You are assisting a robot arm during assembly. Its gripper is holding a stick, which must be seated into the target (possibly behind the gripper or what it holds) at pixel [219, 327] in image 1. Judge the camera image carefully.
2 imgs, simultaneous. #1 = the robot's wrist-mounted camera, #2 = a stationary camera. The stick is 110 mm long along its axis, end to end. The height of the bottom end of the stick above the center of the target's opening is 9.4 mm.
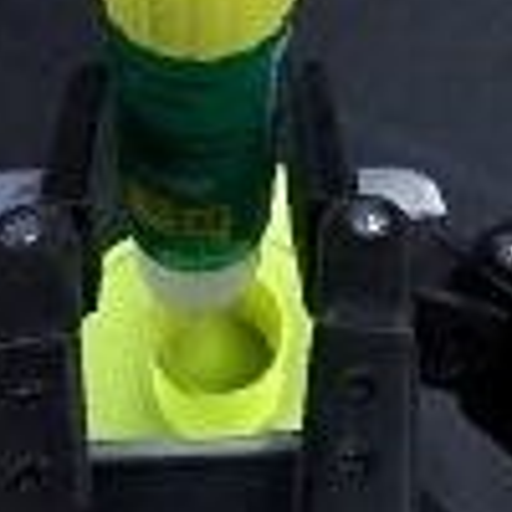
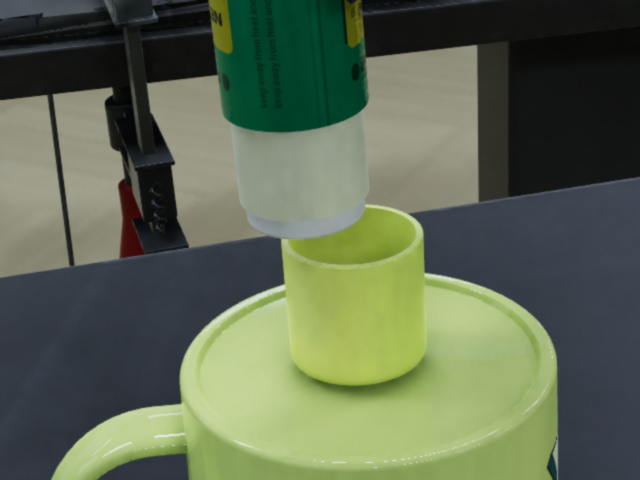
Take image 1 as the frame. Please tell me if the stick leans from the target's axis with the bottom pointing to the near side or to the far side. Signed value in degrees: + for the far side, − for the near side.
-1.3
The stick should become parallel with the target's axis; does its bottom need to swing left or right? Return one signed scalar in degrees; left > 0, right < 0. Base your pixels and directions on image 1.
-0.8
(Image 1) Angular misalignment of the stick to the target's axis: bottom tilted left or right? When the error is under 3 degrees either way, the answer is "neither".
neither
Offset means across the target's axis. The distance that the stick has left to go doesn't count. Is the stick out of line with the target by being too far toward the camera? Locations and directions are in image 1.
No
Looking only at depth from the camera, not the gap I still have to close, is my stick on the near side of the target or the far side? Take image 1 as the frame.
It's on the far side.
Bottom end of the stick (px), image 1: [198, 258]
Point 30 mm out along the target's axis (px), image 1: [219, 267]
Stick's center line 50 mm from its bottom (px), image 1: [199, 133]
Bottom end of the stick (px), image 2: [306, 214]
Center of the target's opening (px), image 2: [352, 235]
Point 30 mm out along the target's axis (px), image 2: [344, 106]
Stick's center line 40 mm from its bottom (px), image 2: [288, 33]
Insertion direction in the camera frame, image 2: [0.06, 0.89, 0.45]
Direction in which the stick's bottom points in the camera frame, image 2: [0.09, 0.89, 0.45]
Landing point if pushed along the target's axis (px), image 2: [309, 254]
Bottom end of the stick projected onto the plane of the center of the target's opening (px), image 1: [199, 277]
